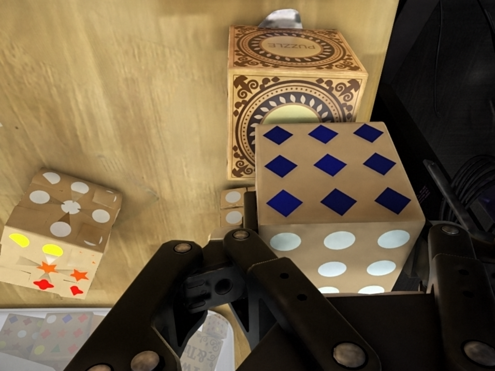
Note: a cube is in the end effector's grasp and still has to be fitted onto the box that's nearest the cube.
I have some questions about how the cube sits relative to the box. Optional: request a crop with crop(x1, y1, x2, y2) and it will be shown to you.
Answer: crop(180, 40, 480, 340)
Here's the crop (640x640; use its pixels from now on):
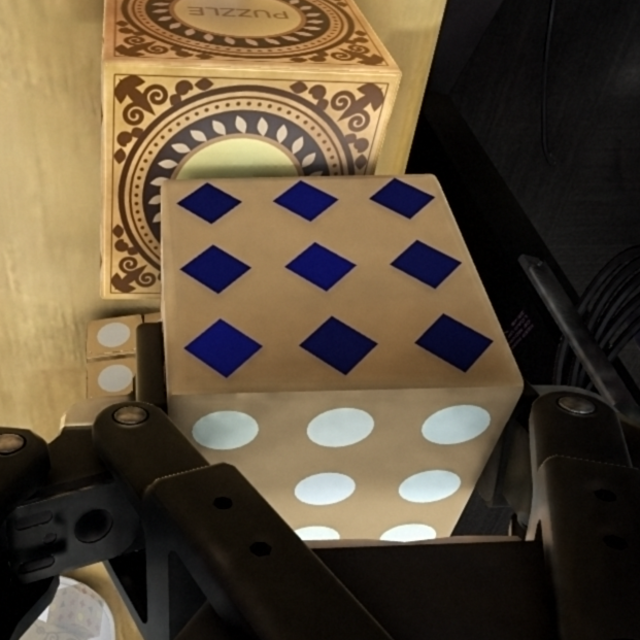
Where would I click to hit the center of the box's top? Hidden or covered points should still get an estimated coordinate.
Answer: (236, 197)
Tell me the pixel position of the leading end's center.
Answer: (283, 272)
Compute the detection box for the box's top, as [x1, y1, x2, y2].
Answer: [99, 60, 405, 304]
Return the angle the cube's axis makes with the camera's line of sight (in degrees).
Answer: 45
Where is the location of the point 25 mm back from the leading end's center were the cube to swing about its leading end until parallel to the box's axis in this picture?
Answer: (302, 349)
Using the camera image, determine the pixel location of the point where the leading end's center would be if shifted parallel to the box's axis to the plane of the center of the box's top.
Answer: (281, 262)
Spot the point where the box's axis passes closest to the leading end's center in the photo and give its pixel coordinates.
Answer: (238, 206)
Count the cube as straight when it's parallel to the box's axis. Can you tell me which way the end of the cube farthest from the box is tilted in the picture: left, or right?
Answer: Left
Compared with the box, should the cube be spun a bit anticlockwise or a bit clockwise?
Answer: clockwise
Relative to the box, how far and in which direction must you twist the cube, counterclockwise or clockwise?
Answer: Twist it 4° clockwise.
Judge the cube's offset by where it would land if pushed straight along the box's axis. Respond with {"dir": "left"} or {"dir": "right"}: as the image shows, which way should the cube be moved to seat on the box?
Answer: {"dir": "left"}
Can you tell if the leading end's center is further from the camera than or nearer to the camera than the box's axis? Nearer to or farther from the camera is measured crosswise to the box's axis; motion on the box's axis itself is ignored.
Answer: Further
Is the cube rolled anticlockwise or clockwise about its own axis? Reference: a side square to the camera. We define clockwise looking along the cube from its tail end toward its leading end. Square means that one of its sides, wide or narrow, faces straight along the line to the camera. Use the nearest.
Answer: Clockwise
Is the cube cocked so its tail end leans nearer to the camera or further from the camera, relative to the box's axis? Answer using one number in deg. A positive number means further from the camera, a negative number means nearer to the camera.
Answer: +5
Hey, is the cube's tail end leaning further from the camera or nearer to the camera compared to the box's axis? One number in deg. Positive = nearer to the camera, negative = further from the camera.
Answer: -5
